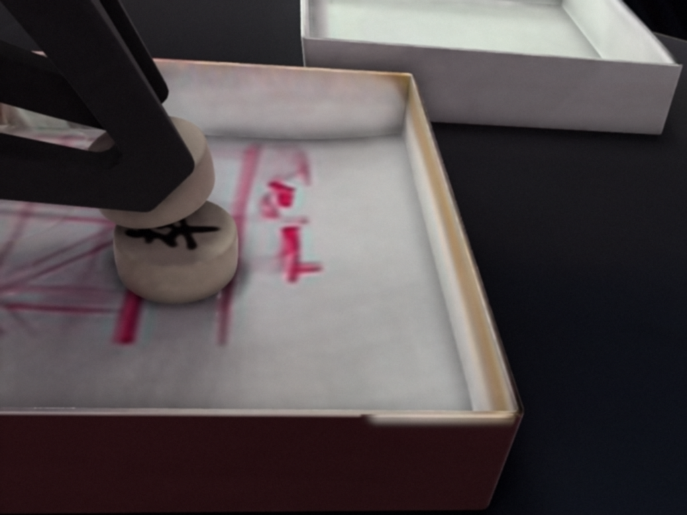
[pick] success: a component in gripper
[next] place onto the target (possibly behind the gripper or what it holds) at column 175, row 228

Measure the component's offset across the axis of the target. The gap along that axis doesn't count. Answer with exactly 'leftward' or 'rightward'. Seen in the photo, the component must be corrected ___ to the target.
rightward
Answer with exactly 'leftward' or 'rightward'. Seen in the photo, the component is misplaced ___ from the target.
leftward
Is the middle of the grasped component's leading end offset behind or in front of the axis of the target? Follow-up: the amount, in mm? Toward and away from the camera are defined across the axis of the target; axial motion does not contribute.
Behind, 8.4 mm
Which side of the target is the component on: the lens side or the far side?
the far side
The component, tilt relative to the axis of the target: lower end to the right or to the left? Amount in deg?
Right, 11 deg
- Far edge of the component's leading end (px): [153, 153]
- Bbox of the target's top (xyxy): [113, 194, 237, 267]
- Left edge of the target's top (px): [112, 232]
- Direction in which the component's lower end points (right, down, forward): [0.07, 0.69, 0.72]
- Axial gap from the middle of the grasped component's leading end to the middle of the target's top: 4.9 mm
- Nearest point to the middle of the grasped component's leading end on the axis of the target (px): [174, 209]
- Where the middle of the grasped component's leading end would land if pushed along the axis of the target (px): [158, 206]
